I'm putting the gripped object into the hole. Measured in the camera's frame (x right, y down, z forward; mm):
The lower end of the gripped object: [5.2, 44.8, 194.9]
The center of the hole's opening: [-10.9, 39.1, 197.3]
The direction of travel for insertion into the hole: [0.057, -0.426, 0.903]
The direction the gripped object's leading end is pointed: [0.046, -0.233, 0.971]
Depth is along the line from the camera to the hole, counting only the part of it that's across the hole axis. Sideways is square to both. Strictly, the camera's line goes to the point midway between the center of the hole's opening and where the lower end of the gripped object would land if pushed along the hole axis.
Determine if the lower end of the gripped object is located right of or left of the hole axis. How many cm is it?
right, 1.67 cm
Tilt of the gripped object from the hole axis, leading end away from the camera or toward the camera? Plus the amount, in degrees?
away, 12°
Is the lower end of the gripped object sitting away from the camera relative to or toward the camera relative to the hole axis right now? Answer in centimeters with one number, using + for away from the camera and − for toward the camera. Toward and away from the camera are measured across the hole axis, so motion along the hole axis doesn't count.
0.25
